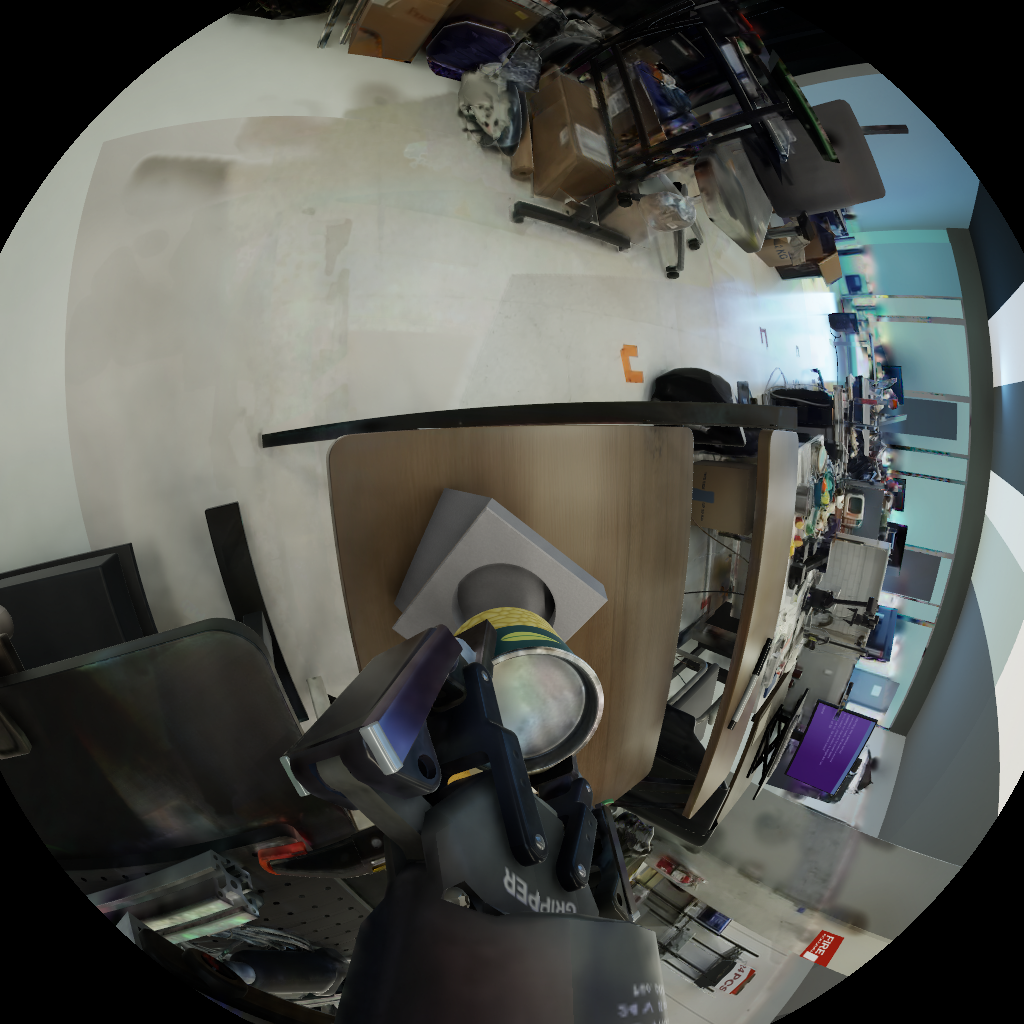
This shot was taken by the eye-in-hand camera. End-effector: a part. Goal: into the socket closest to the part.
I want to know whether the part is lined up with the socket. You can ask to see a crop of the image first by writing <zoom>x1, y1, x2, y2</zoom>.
<zoom>330, 550, 630, 850</zoom>
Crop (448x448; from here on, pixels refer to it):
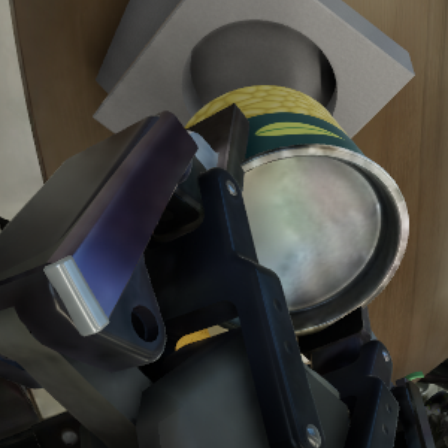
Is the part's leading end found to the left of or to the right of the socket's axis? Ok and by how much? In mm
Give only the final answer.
6.5 mm right
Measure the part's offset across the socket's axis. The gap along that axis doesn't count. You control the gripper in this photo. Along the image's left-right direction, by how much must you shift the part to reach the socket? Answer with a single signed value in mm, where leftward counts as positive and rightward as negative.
+6.5 mm
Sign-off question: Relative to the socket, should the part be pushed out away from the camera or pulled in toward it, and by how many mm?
In toward the camera, 9.2 mm
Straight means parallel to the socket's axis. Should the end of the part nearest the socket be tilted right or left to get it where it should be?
right
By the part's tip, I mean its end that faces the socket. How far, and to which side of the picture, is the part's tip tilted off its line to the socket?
14.6° to the left
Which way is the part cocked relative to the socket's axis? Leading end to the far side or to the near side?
Far side
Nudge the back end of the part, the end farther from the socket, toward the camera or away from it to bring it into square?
Away from it
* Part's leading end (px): [259, 166]
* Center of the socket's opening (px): [258, 92]
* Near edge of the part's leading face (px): [272, 84]
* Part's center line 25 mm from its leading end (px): [274, 200]
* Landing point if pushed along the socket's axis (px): [269, 114]
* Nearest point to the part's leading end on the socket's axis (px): [246, 142]
